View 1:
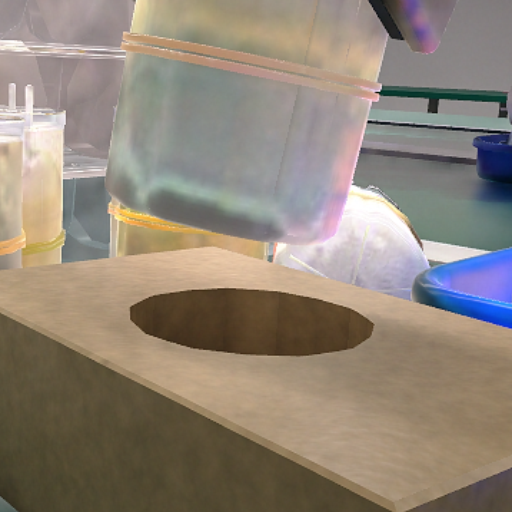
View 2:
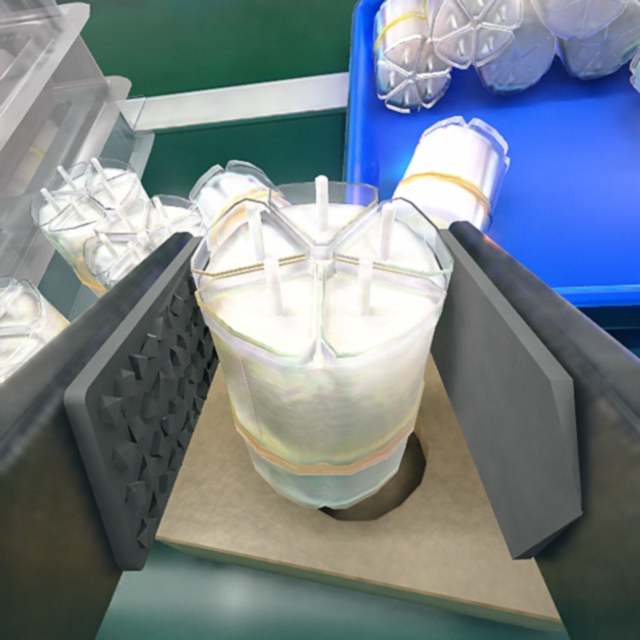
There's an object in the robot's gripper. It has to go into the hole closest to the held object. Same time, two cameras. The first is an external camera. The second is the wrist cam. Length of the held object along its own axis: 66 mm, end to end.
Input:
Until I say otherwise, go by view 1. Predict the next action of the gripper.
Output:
Tilt the object's back end 9° left, pivoting on its bottom. Shift the object 6.0 mm right and 1.4 mm to the near side. Then slide it straight in.
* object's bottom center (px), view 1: (217, 216)
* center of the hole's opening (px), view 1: (249, 317)
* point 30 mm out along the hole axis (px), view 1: (261, 130)
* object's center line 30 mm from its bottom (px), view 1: (258, 26)
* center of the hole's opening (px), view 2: (354, 445)
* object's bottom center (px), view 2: (326, 433)
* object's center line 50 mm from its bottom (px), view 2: (322, 293)
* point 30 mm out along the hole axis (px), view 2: (343, 399)
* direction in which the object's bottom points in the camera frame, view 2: [0.03, 0.65, 0.76]
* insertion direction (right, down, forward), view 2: [0.14, 0.56, 0.81]
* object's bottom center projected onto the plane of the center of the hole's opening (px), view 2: (334, 455)
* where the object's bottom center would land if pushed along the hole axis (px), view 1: (212, 313)
